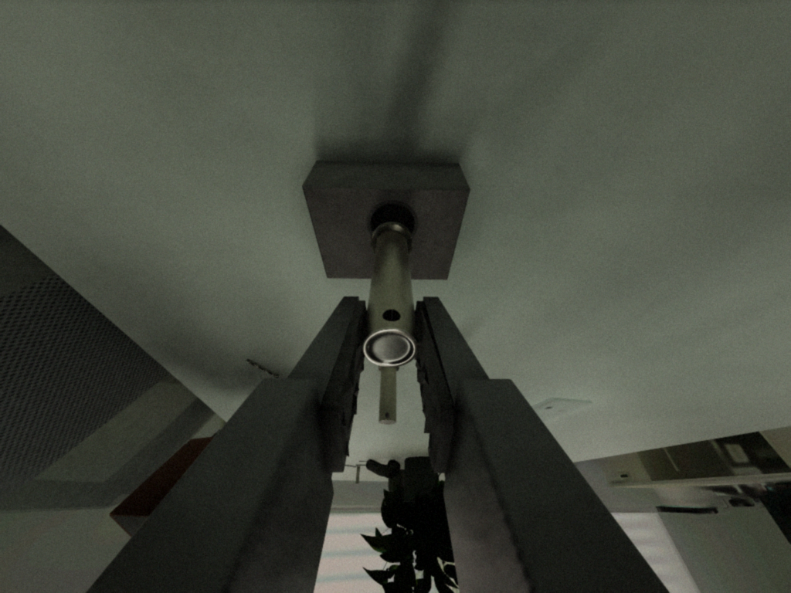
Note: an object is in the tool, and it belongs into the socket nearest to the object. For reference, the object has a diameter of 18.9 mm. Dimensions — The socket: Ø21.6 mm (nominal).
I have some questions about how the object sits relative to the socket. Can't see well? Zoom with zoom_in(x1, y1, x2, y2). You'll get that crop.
zoom_in(240, 130, 530, 420)
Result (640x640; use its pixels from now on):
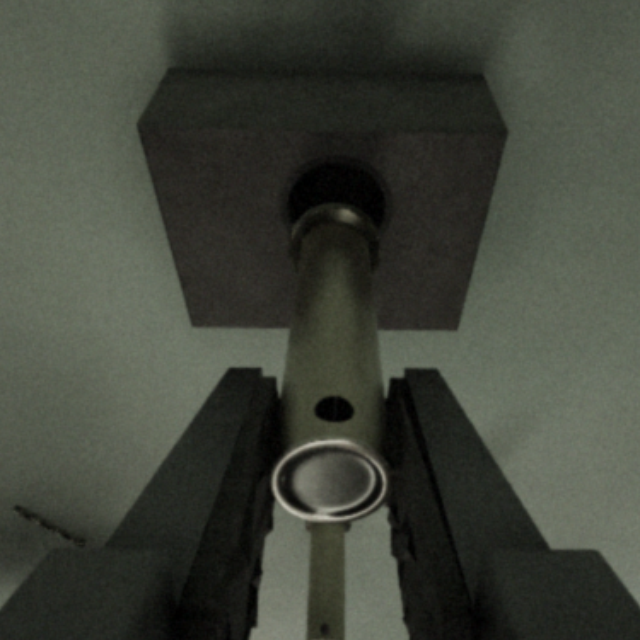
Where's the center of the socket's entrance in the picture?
(336, 209)
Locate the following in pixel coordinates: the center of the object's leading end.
(334, 247)
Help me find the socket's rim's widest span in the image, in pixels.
98
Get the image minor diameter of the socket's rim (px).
86
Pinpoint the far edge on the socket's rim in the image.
(335, 249)
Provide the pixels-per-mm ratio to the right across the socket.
4.5
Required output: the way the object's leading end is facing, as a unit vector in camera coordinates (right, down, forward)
[-0.01, -0.59, 0.81]
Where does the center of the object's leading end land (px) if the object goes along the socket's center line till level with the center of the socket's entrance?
(335, 209)
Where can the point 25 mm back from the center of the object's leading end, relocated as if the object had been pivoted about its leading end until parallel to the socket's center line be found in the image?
(333, 334)
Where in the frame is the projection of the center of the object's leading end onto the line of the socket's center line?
(335, 247)
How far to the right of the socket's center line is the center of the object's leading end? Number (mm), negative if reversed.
0
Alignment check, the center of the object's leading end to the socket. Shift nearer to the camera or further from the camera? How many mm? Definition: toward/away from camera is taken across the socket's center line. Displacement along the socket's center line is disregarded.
0 mm
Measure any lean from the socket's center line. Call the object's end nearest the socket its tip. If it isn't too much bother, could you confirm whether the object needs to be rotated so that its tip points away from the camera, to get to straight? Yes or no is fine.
No
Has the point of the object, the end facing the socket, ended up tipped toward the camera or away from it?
Away from it
